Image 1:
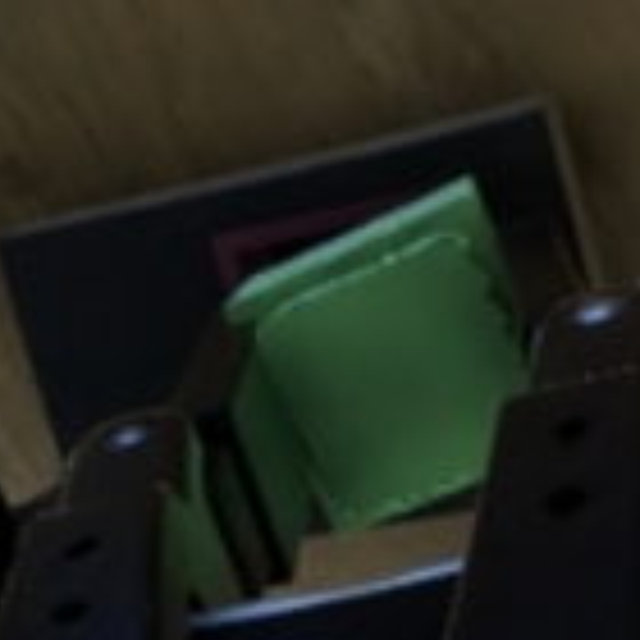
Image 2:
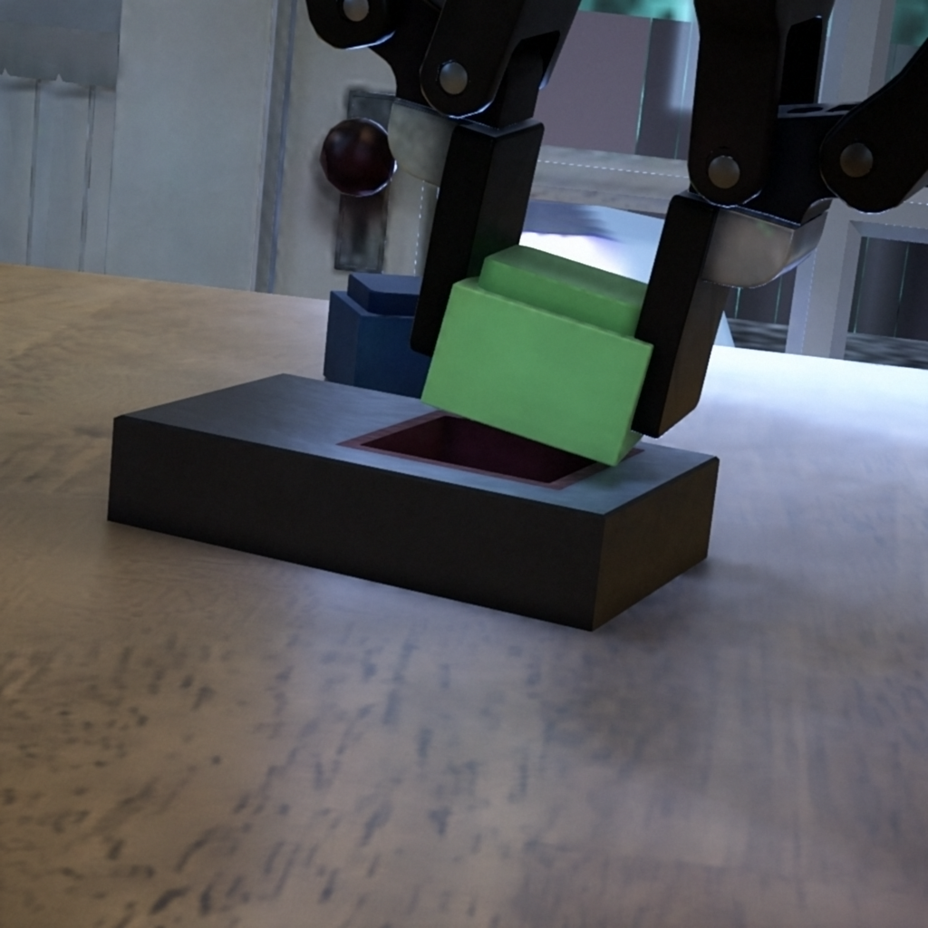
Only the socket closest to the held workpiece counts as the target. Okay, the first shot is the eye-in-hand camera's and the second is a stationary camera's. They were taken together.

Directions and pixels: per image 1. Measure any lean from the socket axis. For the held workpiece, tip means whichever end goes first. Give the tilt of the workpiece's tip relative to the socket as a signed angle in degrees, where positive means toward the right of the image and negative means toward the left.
-8°

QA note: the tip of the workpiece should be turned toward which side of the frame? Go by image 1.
Right

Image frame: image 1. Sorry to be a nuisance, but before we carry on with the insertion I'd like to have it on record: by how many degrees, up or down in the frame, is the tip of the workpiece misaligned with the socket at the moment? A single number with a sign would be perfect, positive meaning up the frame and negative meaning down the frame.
-5°

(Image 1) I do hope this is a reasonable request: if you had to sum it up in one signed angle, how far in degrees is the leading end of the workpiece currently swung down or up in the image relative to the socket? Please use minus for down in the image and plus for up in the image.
-5°

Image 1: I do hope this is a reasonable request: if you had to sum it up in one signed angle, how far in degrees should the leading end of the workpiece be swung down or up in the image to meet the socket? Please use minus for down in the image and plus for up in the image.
+5°

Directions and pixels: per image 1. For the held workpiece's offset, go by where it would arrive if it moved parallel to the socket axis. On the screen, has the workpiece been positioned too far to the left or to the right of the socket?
It has been positioned too far to the right.

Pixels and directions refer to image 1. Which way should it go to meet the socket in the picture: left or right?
Left

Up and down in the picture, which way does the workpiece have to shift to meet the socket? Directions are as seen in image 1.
Down

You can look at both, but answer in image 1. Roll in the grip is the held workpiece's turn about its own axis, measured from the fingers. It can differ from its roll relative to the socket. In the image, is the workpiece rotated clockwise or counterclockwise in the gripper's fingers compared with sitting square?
counterclockwise

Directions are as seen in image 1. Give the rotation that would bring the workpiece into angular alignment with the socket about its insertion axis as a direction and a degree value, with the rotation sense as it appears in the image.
clockwise 11 deg
